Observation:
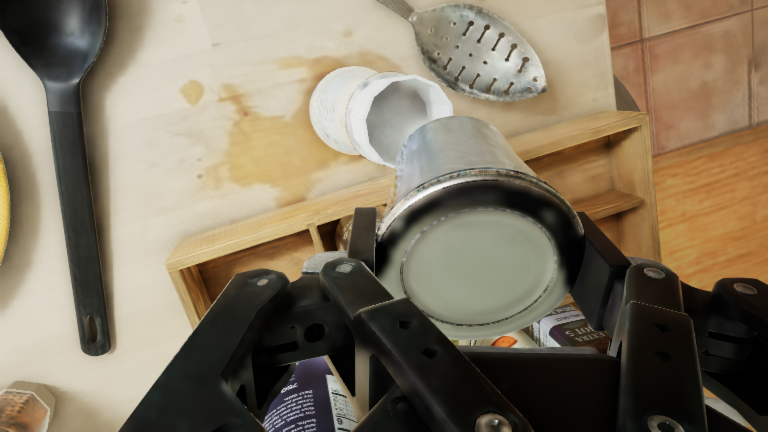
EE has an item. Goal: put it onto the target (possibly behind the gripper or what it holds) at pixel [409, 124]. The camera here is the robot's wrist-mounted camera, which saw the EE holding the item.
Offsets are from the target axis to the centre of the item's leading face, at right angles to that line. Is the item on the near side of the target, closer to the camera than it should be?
No
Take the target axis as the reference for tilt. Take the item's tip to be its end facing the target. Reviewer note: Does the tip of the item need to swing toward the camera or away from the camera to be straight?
The tip needs to swing 4° toward the camera.
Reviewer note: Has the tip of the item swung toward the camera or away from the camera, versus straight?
The tip has swung 4° away from the camera.
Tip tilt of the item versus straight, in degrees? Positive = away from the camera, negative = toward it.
+4°
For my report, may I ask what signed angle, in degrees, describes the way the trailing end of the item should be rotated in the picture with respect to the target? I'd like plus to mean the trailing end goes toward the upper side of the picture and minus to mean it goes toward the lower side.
+23°
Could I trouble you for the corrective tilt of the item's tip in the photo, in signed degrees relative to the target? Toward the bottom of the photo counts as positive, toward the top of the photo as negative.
+23°
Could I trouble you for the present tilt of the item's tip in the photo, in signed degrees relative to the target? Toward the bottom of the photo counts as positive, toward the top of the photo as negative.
-23°
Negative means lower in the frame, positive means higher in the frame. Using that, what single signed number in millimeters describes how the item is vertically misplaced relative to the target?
-12 mm
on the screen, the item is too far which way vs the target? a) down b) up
a
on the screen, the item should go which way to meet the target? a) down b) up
b
